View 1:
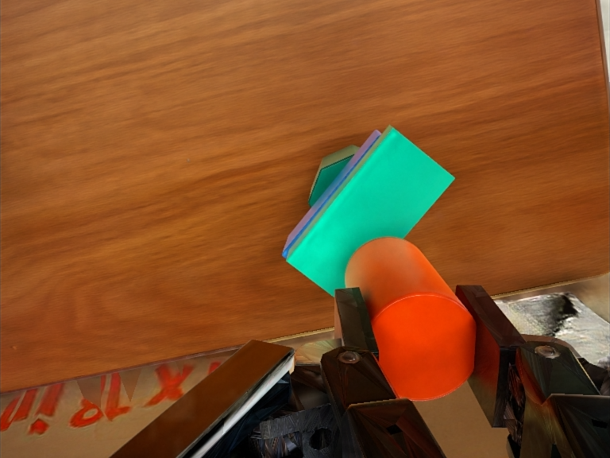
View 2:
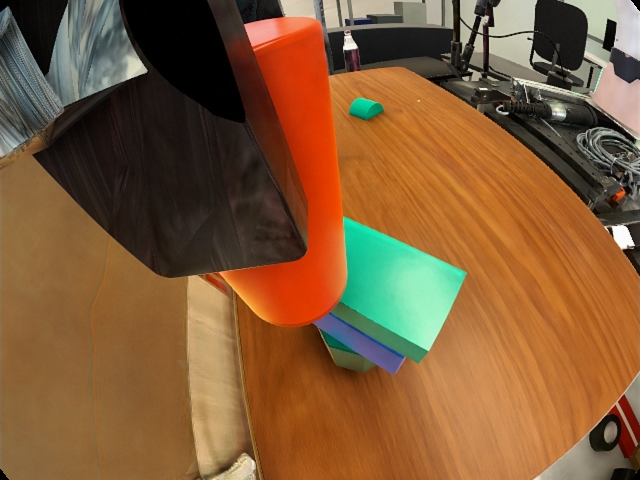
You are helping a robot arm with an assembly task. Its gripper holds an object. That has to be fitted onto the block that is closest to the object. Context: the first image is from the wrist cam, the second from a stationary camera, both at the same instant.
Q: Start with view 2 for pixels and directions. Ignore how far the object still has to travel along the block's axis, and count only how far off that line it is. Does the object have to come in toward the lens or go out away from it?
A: out
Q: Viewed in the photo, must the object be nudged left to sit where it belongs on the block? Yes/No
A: No
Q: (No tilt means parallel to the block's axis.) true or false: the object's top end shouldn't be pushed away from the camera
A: false
